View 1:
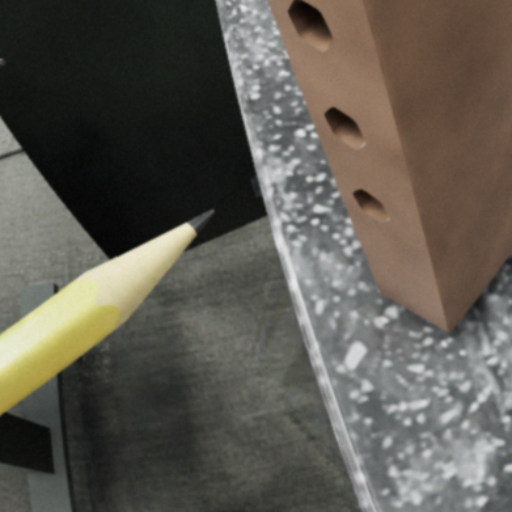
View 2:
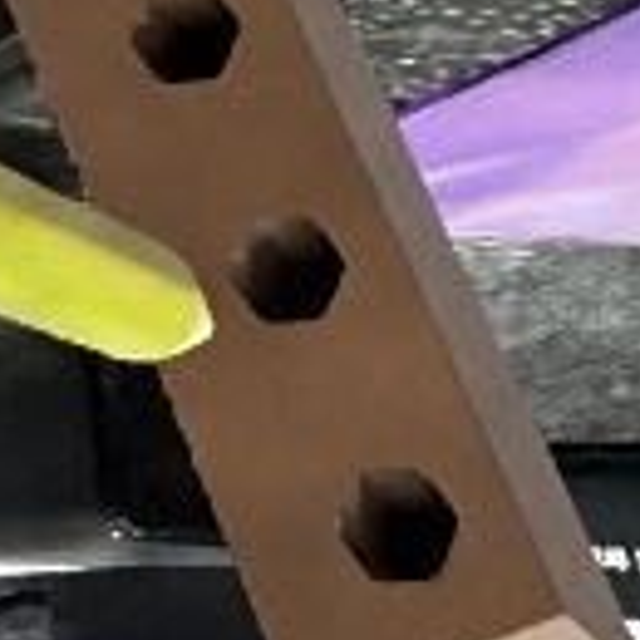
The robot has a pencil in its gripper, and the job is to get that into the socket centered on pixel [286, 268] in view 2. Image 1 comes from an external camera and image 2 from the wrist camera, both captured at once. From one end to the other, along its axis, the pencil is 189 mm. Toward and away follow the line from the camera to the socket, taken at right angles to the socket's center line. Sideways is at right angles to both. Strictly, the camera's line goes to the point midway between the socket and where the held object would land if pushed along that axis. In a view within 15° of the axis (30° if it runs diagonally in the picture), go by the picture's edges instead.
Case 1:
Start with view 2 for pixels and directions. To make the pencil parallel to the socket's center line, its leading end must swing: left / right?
left

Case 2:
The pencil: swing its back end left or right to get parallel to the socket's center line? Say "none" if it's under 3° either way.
none

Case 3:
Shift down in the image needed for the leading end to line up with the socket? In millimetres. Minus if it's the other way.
-8.6

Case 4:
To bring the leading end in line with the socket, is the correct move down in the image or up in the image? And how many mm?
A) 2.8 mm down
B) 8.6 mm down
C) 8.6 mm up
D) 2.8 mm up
C

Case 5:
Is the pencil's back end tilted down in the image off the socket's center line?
yes

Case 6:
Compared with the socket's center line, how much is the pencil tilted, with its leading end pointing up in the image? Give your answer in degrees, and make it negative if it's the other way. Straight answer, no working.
+5
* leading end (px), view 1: [213, 210]
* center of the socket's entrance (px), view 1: [344, 128]
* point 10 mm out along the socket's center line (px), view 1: [296, 172]
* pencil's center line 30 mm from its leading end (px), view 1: [10, 367]
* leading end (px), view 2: [212, 330]
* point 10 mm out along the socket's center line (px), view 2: [257, 239]
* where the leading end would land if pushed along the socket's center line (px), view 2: [287, 395]
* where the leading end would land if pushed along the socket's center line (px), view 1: [348, 94]
